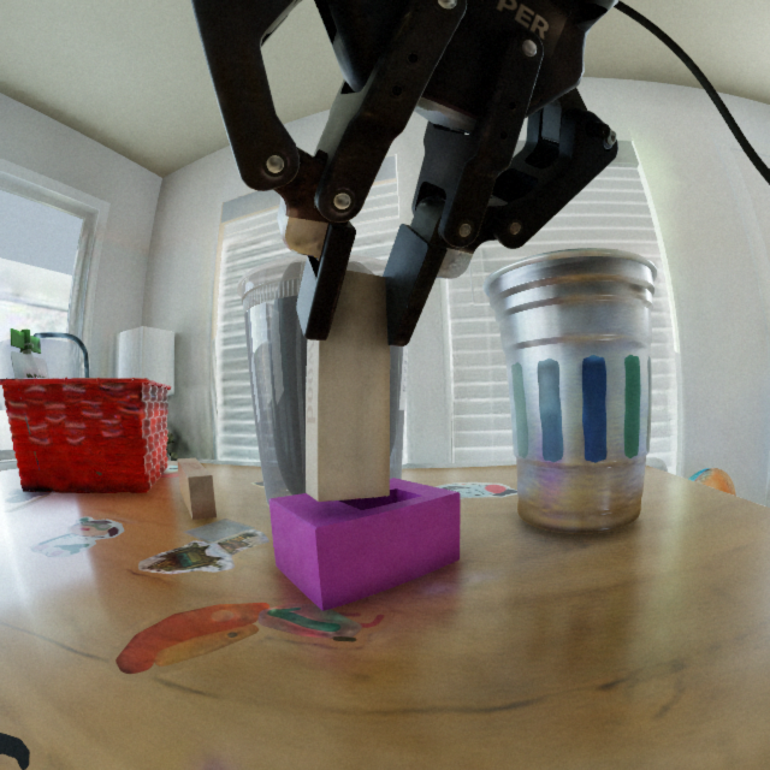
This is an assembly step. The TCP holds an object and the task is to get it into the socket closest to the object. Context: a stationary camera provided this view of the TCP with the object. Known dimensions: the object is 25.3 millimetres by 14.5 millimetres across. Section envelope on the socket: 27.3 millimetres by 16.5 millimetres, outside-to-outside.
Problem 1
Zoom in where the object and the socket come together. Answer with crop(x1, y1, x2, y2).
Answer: crop(170, 230, 560, 620)
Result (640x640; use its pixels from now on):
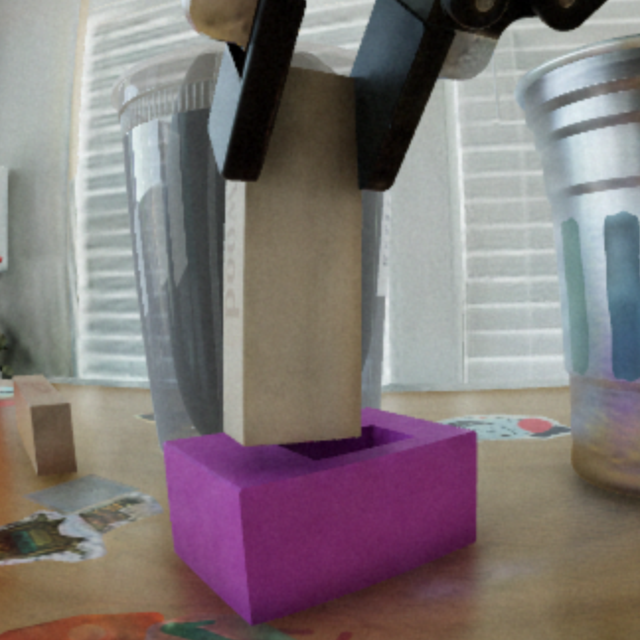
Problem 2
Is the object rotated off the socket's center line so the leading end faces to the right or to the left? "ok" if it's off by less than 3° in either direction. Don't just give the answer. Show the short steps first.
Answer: Leading end at (291, 435)
50 mm back along its center line: (292, 195)
If it were straight, that would be at (282, 193)
The difference has a component of 10.1 px to the right
At about 4.84 px/mm, that's 10.1 / 4.84 = 2.1 mm
Its top leans asin(2.1 / 50) = 2° that way, so its leading end points to the left
Answer: ok
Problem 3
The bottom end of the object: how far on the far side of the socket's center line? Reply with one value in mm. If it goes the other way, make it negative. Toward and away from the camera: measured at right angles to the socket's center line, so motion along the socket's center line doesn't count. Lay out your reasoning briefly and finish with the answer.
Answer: Leading end at (291, 435), socket at (346, 441)
Gap along the axis ≈ 4.6 mm
Pushed straight in, it lands at (292, 457)
Its miss has a component of 13.7 px nearer to the camera
Scale that way ≈ 1.24 px/mm
Offset = 13.7 / 1.24 = 11.0 mm
Answer: -11.0
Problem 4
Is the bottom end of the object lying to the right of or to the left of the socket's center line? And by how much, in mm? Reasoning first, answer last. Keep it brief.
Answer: Leading end at (291, 435), socket at (346, 441)
Gap along the axis ≈ 4.6 mm
Pushed straight in, it lands at (292, 457)
Its miss has a component of 54.7 px to the left
Scale that way ≈ 4.62 px/mm
Offset = 54.7 / 4.62 = 11.8 mm
Answer: 11.8 mm left
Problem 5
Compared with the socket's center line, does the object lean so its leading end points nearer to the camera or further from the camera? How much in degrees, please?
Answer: 3° nearer
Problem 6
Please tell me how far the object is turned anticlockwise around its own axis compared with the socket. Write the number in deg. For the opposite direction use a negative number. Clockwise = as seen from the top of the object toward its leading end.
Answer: -9
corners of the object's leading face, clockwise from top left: (223, 433), (331, 425), (362, 437), (243, 447)
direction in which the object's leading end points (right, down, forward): [0.00, 1.00, -0.09]
